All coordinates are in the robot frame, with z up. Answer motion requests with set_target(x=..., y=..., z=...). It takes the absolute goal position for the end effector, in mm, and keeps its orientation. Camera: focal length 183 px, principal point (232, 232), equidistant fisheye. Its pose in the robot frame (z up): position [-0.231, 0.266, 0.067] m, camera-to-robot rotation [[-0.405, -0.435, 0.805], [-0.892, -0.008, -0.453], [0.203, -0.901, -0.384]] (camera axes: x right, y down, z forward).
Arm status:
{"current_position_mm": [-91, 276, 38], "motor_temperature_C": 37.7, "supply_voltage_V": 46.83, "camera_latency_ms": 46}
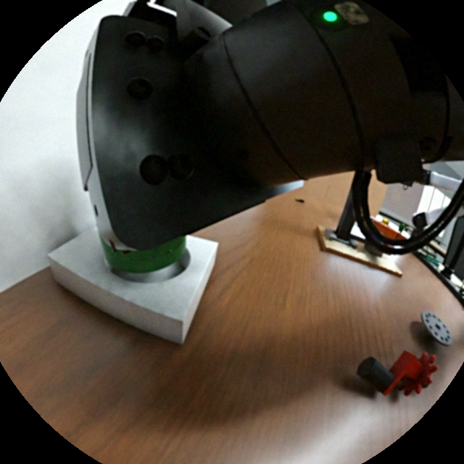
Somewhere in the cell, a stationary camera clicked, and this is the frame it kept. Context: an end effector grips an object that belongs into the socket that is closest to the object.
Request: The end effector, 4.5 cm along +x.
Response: set_target(x=-46, y=276, z=38)
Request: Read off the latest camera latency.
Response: 46 ms
